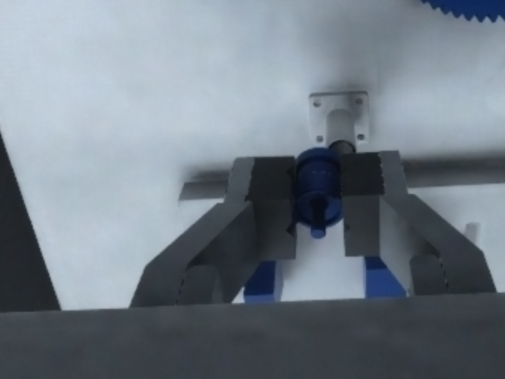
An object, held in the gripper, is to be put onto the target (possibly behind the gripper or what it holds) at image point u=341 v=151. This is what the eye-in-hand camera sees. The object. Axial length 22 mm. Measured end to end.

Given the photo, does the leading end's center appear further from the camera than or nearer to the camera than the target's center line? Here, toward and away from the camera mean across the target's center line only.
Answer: Further

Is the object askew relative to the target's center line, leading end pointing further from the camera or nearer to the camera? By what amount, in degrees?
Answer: 2 degrees nearer
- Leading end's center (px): (319, 167)
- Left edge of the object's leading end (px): (293, 168)
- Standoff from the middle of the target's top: 4.5 mm
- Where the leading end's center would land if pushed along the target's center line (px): (319, 156)
